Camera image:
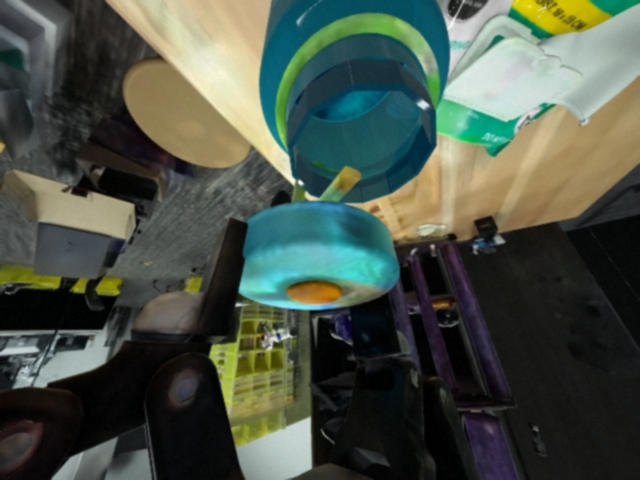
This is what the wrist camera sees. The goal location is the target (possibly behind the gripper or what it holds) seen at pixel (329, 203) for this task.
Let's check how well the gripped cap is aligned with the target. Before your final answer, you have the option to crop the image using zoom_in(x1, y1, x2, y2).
zoom_in(220, 80, 470, 330)
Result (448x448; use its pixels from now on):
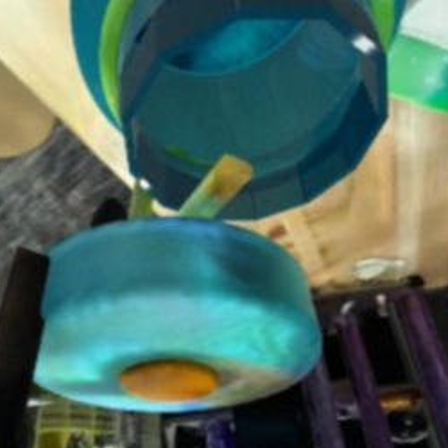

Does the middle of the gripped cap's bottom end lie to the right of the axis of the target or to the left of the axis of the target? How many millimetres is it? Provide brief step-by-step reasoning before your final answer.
Leading end at [168, 310], target at [195, 221]
Gap along the axis ≈ 28.6 mm
Pushed straight on, it lands at [166, 219]
Its miss has a component of 29.4 px to the left
Scale that way ≈ 3.4 px/mm
Offset = 29.4 / 3.4 = 8.6 mm
Answer: 8.6 mm left

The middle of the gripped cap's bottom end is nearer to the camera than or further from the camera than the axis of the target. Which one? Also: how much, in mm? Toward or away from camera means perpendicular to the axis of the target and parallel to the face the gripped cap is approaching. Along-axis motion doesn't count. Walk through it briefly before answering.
Leading end at [168, 310], target at [195, 221]
Gap along the axis ≈ 28.6 mm
Pushed straight on, it lands at [166, 219]
Its miss has a component of 4.1 px nearer to the camera
Scale that way ≈ 2.04 px/mm
Offset = 4.1 / 2.04 = 2.0 mm
Answer: 2.0 mm nearer

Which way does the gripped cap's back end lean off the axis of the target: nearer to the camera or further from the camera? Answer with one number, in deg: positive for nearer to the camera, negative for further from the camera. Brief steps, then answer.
If it were straight, the gripped cap would be seen about 68° from end-on
It's seen about 59° from end-on
Its back end leans 68 - 59 = 9° nearer to the camera, so its leading end points further from the camera
Answer: 9

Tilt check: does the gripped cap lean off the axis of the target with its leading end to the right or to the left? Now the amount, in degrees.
0°

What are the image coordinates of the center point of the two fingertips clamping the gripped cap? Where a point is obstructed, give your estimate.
[162, 307]

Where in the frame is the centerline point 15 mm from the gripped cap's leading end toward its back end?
[169, 365]

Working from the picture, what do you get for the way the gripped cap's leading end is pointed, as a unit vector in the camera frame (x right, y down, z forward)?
[-0.03, -0.83, 0.56]
